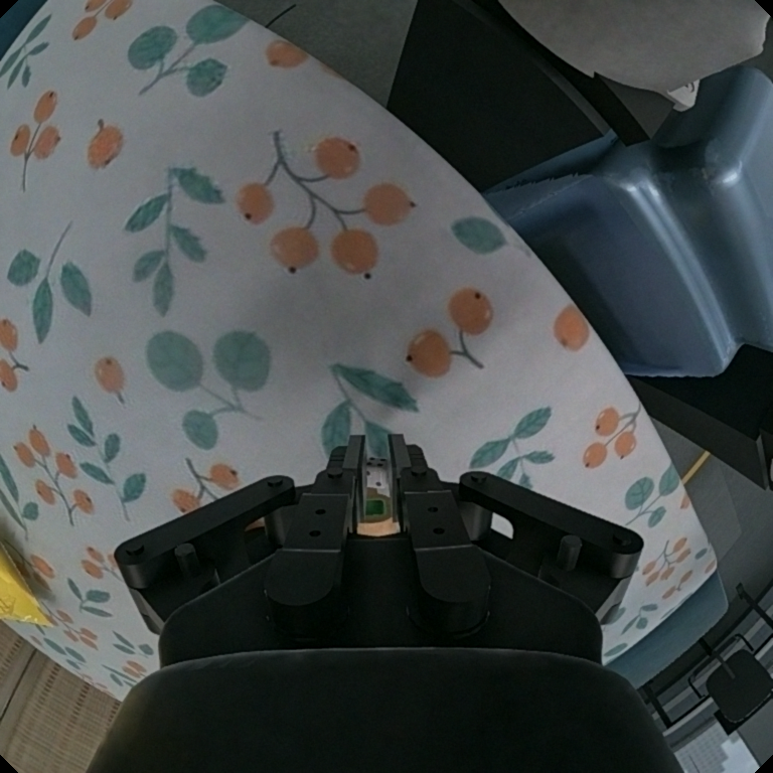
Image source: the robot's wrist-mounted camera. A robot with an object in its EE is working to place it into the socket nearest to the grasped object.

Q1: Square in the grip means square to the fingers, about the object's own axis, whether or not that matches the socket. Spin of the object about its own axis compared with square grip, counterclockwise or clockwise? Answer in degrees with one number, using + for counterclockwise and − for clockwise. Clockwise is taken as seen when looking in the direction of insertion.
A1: -16
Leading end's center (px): [376, 483]
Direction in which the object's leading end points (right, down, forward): [0.02, 0.96, 0.29]
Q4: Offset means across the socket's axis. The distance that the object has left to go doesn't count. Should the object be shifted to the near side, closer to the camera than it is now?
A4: No
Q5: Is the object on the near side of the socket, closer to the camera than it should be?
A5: Yes
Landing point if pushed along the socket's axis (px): [377, 510]
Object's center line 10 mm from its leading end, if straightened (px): [376, 464]
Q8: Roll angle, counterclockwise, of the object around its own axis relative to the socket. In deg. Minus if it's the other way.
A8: -20
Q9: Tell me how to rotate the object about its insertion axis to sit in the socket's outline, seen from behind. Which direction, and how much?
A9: Counterclockwise, 20 degrees
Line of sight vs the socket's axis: 53°
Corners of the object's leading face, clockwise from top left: [369, 475], [391, 478], [385, 490], [361, 487]
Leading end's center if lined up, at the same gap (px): [370, 480]
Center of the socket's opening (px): [371, 507]
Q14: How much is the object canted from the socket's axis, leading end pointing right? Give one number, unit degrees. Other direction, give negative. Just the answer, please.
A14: 0
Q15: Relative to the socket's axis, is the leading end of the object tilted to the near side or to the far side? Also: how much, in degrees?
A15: Near side, 2°
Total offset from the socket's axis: 3.5 mm
